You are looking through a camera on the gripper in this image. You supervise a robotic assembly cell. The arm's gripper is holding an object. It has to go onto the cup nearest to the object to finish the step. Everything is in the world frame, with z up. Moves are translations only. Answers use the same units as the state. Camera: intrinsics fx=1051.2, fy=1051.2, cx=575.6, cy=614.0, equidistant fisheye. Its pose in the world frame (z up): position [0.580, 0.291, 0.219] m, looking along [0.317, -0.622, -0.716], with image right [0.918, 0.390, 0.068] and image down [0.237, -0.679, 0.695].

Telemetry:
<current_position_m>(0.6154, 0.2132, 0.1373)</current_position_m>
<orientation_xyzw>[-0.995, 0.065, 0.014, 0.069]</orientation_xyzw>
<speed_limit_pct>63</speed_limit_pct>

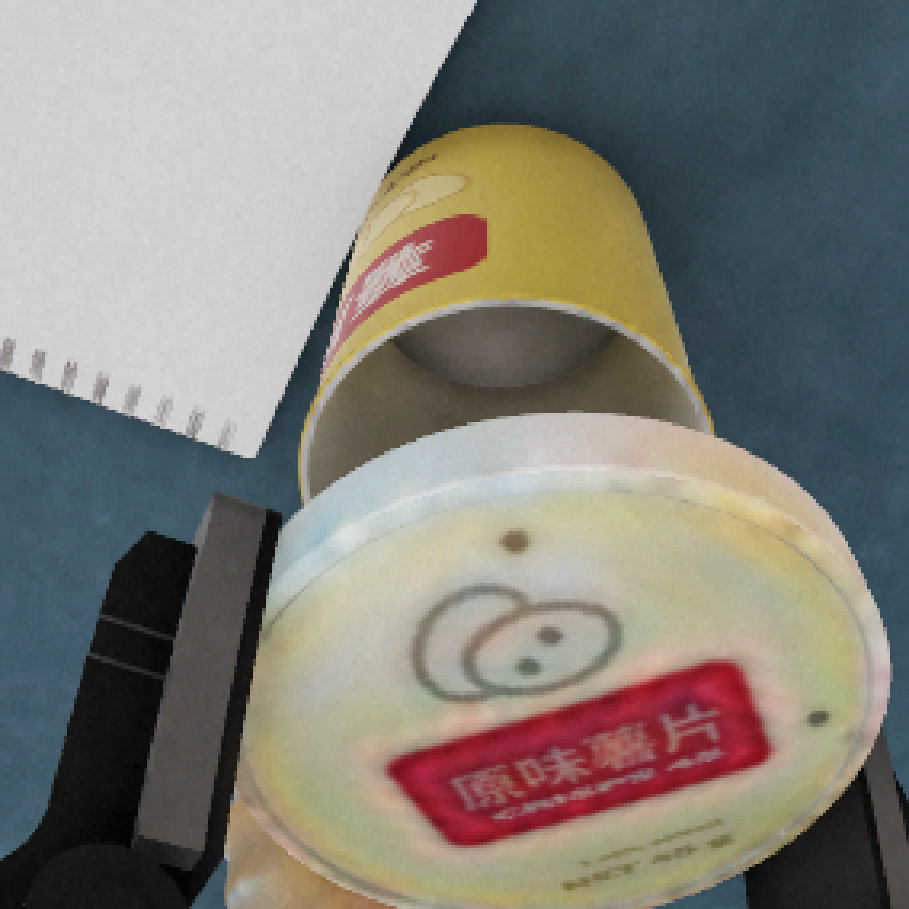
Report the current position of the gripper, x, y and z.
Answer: (0.6154, 0.2132, 0.1373)
